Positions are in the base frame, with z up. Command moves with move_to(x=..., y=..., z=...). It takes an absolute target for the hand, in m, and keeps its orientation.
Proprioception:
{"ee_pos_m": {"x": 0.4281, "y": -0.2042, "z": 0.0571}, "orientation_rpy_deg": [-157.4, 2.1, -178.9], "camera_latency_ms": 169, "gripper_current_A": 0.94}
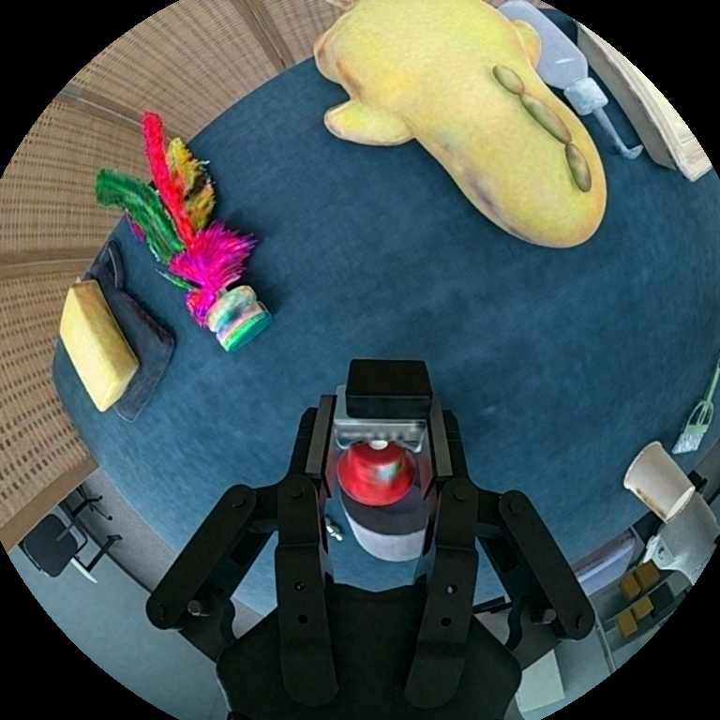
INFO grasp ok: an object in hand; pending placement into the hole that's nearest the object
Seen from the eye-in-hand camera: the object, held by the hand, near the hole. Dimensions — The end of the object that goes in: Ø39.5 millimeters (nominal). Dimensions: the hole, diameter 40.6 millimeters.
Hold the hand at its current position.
move_to(x=0.4281, y=-0.2042, z=0.0571)
